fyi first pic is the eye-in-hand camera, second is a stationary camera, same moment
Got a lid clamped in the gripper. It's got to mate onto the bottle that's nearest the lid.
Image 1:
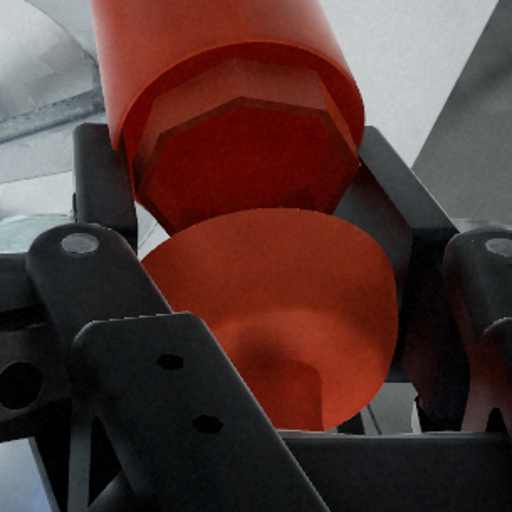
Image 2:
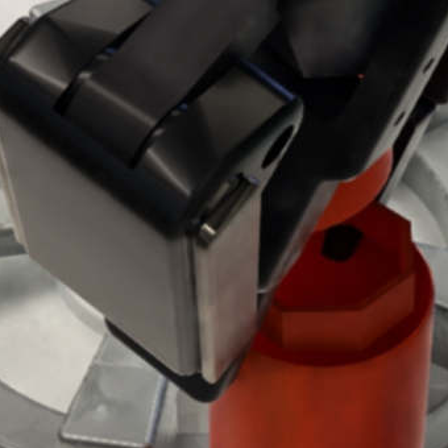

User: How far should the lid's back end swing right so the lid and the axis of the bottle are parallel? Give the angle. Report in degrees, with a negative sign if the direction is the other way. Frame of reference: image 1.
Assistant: -1

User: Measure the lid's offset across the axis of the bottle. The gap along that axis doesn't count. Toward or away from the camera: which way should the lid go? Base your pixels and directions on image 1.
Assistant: Toward the camera

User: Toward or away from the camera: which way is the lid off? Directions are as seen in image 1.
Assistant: Away from the camera

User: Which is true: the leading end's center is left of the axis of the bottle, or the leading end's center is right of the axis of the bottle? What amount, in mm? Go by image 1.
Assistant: left, 2 mm

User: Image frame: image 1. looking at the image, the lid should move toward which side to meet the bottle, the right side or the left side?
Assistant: the right side
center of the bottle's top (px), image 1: (246, 180)
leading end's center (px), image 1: (253, 302)
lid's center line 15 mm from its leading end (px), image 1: (272, 399)
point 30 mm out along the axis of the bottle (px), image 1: (282, 364)
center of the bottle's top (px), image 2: (320, 247)
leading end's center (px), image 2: (271, 156)
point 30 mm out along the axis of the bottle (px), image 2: (318, 89)
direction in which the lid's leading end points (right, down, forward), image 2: [0.06, 0.75, 0.66]
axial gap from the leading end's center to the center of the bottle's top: 14 mm
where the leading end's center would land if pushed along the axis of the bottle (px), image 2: (273, 228)
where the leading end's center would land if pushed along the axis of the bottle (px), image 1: (238, 223)
